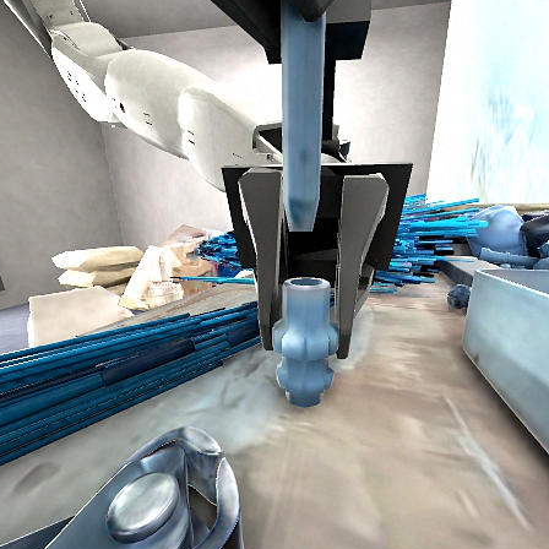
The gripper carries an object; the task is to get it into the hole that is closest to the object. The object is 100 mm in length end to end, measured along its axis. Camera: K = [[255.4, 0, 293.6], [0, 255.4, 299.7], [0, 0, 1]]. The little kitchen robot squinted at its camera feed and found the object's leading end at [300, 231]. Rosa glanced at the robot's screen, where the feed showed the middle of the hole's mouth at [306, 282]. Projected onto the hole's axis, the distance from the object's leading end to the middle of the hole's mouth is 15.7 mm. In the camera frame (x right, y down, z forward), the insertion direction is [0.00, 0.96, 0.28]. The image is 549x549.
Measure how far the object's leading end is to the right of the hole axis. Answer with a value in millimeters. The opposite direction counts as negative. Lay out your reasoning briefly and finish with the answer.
Lower end at [300, 231], hole at [306, 282]
Gap along the axis ≈ 15.7 mm
Pushed straight in, it lands at [300, 283]
Its miss has a component of 5.6 px to the left
Scale that way ≈ 3.18 px/mm
Offset = 5.6 / 3.18 = 1.8 mm
Answer: -1.8
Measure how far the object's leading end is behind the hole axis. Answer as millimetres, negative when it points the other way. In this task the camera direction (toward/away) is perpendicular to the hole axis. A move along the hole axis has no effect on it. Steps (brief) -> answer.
Lower end at [300, 231], hole at [306, 282]
Gap along the axis ≈ 15.7 mm
Pushed straight in, it lands at [300, 283]
Its miss has a component of 1.1 px toward the viewer
Scale that way ≈ 0.68 px/mm
Offset = 1.1 / 0.68 = 1.6 mm
Answer: -1.6
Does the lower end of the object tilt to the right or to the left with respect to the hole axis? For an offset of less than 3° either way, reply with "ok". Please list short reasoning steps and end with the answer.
Lower end at [300, 231]
30 mm back along its center line: [302, 113]
If it were straight, that would be at [301, 112]
The difference has a component of 1.2 px to the right
At about 3.81 px/mm, that's 1.2 / 3.81 = 0.3 mm
Its tail end leans asin(0.3 / 30) = 1° that way, so its lower end points to the left
Answer: ok
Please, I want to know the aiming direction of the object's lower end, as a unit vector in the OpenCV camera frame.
[-0.01, 0.96, 0.27]
